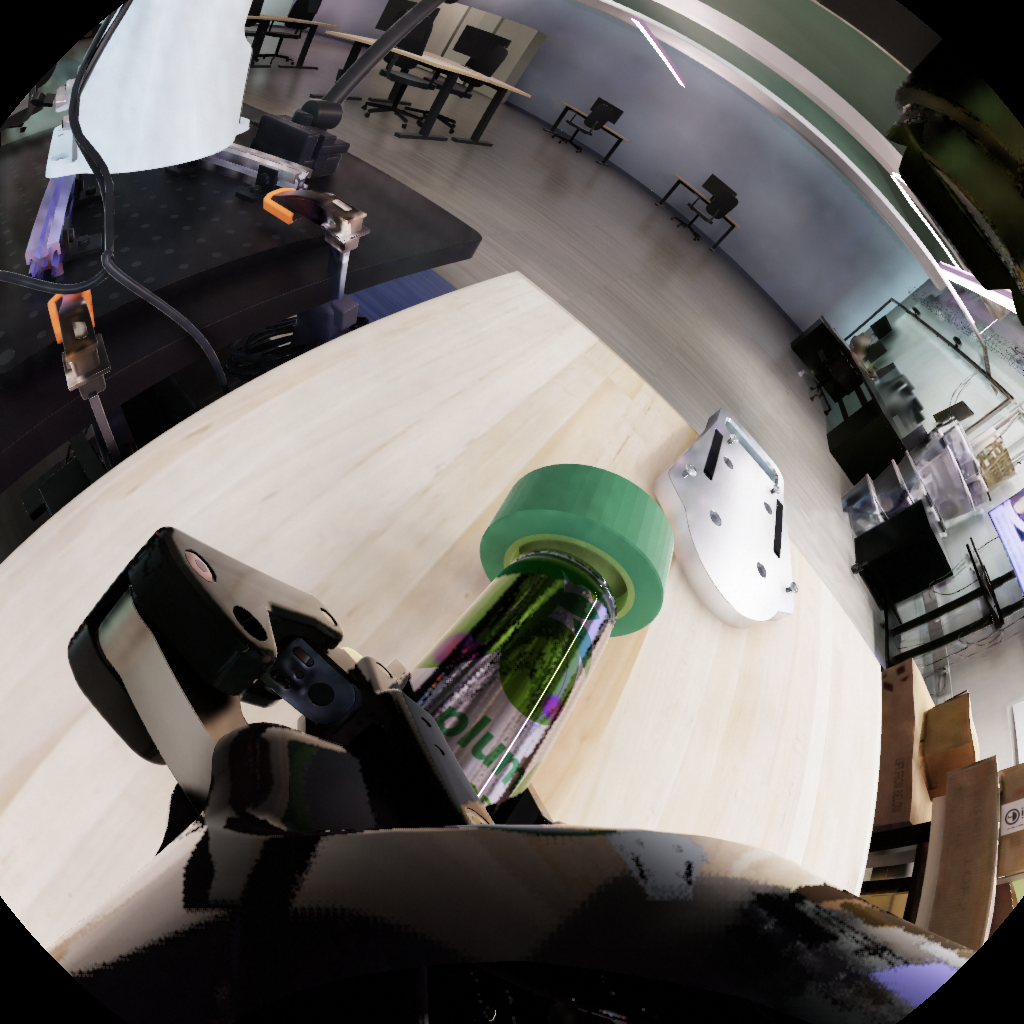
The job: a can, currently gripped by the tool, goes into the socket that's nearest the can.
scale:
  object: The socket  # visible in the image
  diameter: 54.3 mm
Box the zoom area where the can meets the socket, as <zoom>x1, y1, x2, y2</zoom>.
<zoom>380, 420, 780, 820</zoom>
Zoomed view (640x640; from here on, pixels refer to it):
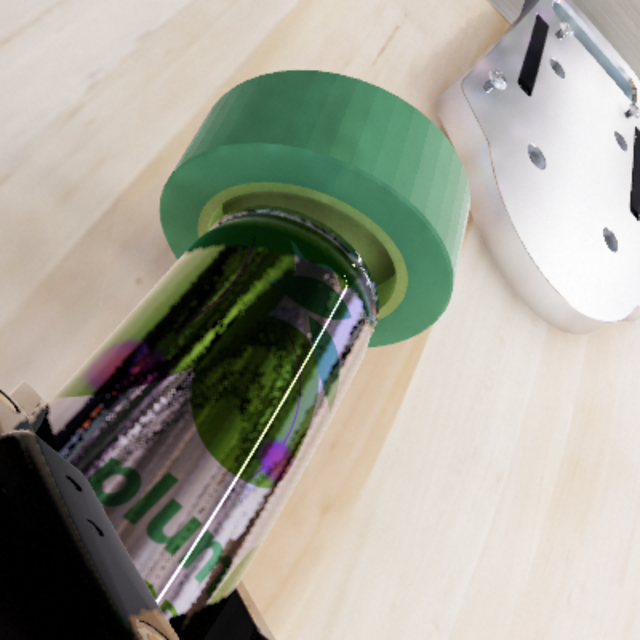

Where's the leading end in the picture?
(287, 286)

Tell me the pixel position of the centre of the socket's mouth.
(299, 262)

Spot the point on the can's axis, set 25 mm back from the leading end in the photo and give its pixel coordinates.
(245, 347)

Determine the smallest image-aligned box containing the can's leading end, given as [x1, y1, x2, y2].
[203, 204, 380, 357]

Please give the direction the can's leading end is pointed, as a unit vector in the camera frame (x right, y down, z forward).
[0.48, -0.46, 0.75]

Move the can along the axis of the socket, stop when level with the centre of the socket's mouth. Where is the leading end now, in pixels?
(298, 261)

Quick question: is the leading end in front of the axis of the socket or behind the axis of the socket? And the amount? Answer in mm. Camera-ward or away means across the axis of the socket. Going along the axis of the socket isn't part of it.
Behind, 0.1 mm

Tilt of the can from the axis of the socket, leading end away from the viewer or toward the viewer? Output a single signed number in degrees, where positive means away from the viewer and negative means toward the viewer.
+10.9

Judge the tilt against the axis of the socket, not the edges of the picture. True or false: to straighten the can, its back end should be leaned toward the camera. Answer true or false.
false

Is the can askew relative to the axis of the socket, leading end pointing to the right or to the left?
Right

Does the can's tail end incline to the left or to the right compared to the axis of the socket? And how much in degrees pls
Left, 8.3°
